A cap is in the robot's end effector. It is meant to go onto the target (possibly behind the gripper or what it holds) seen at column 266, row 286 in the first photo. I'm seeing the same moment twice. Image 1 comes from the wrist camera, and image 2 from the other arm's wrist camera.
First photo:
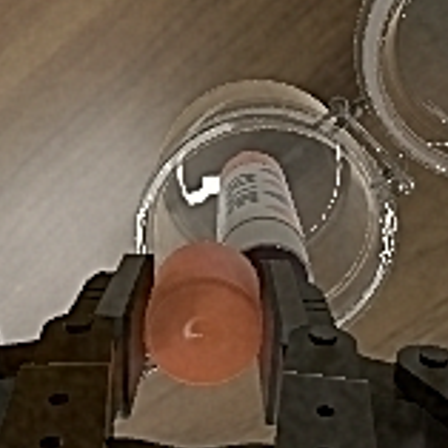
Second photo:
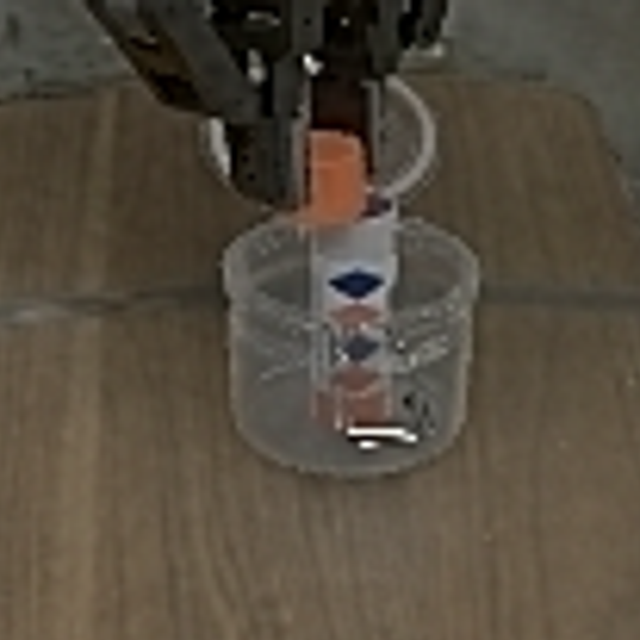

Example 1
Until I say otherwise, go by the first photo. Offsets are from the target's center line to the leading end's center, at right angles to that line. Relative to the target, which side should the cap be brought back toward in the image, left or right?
Right
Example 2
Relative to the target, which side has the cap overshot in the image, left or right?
Left
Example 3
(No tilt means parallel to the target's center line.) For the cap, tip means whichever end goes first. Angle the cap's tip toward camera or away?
toward
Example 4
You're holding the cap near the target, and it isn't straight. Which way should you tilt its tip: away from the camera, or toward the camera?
toward
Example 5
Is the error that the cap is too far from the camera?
No
